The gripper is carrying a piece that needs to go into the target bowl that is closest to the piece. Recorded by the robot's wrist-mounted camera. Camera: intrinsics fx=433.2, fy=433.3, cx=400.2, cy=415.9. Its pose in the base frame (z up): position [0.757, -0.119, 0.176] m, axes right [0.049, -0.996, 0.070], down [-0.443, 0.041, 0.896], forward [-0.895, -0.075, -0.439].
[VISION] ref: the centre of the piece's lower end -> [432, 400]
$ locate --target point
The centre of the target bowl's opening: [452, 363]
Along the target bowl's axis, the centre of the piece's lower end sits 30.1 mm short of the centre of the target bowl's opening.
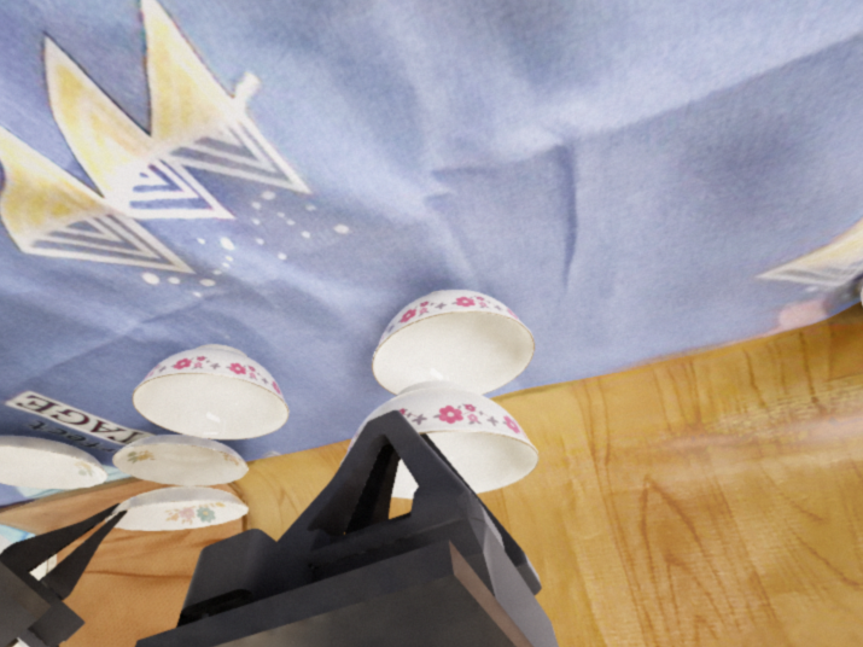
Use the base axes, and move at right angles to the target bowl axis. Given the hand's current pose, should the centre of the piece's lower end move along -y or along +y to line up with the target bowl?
-y
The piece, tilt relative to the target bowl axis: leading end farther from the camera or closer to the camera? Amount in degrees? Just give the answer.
farther, 1 degree
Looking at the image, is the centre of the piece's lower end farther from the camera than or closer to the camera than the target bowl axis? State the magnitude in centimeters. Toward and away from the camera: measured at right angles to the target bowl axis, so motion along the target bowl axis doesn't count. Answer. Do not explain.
closer, 1.7 cm
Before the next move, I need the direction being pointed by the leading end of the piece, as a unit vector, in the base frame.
[-0.01, -0.04, -1.00]
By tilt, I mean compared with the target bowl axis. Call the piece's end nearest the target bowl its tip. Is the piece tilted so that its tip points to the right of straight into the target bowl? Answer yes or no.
yes
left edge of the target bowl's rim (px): [376, 374]
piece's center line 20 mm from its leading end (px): [435, 436]
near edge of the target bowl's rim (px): [447, 314]
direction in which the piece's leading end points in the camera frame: [-0.03, -0.89, 0.45]
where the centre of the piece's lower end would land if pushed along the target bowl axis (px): [426, 350]
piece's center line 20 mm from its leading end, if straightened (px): [436, 436]
